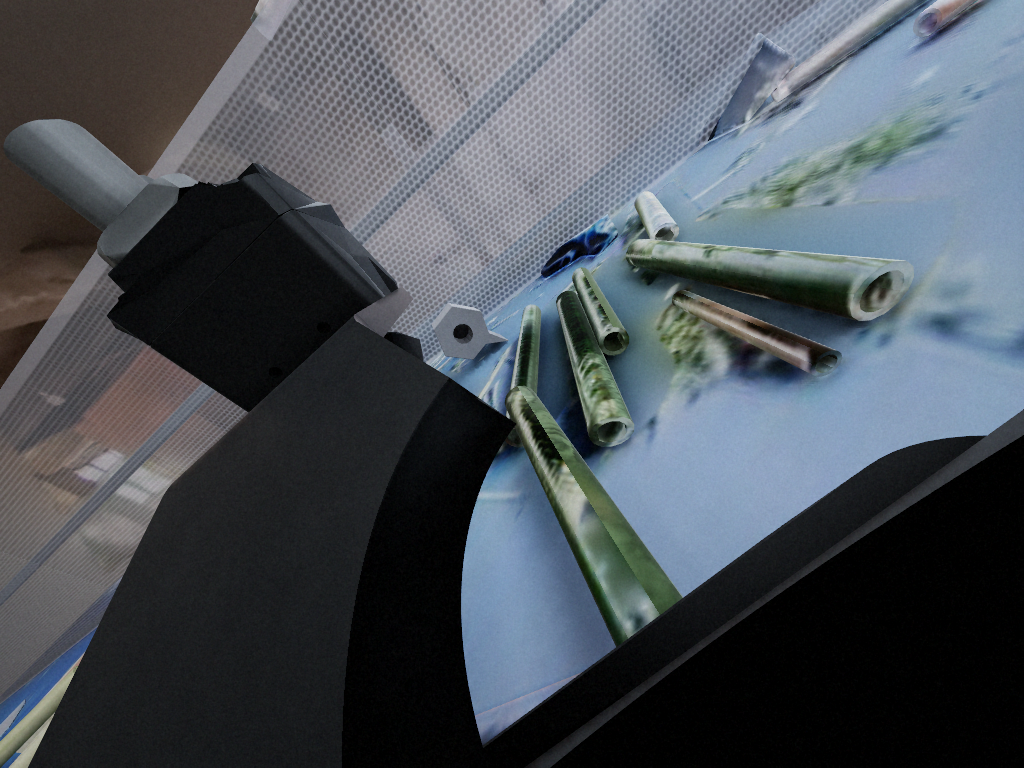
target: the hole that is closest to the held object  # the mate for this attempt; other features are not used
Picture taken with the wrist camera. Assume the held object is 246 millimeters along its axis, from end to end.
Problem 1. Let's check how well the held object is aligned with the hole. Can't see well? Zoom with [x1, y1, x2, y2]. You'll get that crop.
[390, 290, 620, 520]
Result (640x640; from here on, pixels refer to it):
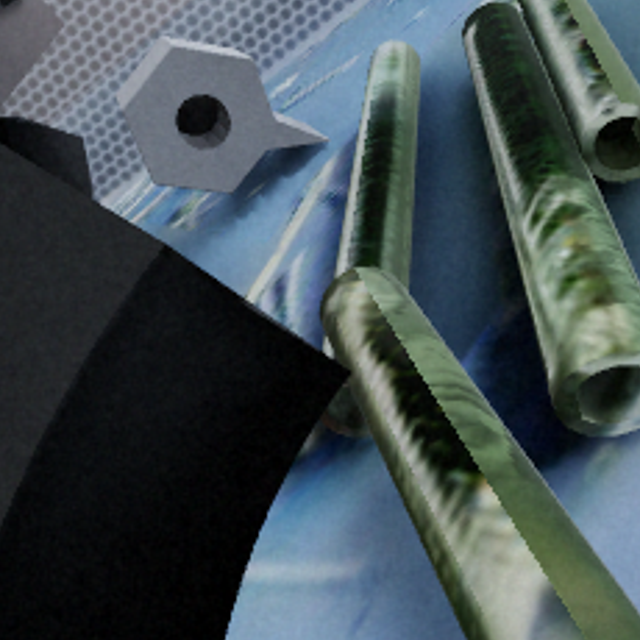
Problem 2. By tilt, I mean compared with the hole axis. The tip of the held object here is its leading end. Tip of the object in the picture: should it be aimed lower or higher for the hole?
lower
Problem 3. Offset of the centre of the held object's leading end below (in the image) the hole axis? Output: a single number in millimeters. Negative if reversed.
11.5
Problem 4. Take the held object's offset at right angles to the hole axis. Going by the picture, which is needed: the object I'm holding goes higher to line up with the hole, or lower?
higher
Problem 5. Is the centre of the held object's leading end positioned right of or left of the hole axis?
right
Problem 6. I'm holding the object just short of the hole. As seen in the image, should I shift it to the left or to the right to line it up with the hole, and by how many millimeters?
To the left, 8.7 mm
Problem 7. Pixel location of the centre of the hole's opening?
(203, 122)
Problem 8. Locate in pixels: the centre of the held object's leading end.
(364, 309)
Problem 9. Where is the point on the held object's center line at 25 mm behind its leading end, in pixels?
(390, 352)
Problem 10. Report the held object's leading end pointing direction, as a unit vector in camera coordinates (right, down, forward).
[-0.22, -0.37, 0.90]
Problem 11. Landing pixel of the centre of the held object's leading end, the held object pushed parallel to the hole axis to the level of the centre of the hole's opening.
(221, 144)
